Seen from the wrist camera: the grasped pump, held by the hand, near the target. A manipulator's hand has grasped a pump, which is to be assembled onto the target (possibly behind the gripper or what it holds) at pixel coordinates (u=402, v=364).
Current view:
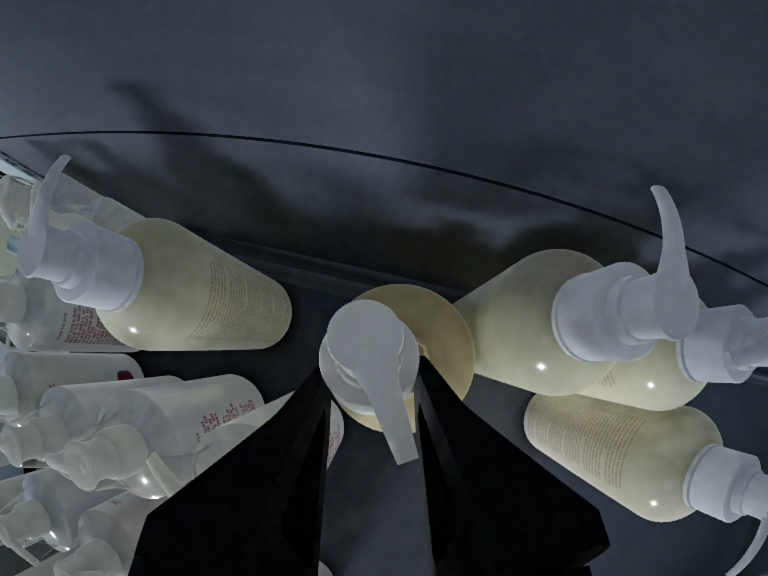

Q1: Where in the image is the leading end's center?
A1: (371, 371)

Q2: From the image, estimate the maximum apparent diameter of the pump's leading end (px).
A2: 87 px

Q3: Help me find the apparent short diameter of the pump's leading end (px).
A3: 84 px

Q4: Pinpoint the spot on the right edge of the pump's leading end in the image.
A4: (415, 371)

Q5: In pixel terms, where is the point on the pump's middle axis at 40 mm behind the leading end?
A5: (364, 333)

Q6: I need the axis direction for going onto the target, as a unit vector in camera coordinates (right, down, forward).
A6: [0.02, 0.15, 0.99]

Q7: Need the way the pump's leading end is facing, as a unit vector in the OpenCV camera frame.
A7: [0.01, 0.44, 0.90]

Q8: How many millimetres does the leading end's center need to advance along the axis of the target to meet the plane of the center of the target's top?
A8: Unclear when looking along the axis: probably 5 to 19 mm. A side view would settle it.

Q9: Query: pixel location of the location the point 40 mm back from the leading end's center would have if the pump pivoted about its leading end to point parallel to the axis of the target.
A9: (362, 385)

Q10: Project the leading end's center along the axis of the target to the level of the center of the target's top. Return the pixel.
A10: (373, 368)

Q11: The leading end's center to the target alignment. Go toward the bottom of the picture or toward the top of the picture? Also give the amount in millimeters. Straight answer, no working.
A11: Up, 1.8 mm

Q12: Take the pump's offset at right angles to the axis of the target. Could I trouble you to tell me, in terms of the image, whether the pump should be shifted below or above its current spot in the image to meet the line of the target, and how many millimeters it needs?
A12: Above, 1.8 mm

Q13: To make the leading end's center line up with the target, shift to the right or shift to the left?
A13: Right

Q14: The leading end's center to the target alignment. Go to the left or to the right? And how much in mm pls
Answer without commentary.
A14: Right, 10.8 mm

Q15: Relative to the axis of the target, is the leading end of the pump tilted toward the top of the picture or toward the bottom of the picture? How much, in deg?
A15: Down, 17 deg
